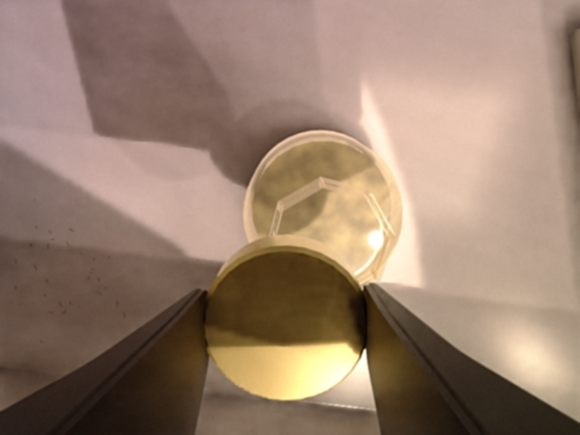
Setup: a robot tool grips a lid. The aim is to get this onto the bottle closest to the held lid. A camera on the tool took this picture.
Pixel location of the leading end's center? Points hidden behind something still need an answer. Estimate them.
x=286, y=308
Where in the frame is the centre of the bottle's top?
x=330, y=245
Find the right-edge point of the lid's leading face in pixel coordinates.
x=363, y=302
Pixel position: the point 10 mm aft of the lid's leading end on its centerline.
x=285, y=328
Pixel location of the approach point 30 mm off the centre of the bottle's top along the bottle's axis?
x=346, y=307
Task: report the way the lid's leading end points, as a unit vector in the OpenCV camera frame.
[0.02, -0.21, 0.98]
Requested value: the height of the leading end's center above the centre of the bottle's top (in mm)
4.3 mm
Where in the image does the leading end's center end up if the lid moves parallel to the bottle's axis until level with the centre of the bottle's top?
x=286, y=299
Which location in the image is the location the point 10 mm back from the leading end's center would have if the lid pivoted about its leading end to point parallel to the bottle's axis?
x=285, y=331
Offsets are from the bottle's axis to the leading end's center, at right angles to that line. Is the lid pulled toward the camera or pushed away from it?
pushed
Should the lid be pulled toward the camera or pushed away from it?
pulled
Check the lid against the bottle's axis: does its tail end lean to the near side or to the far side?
Near side
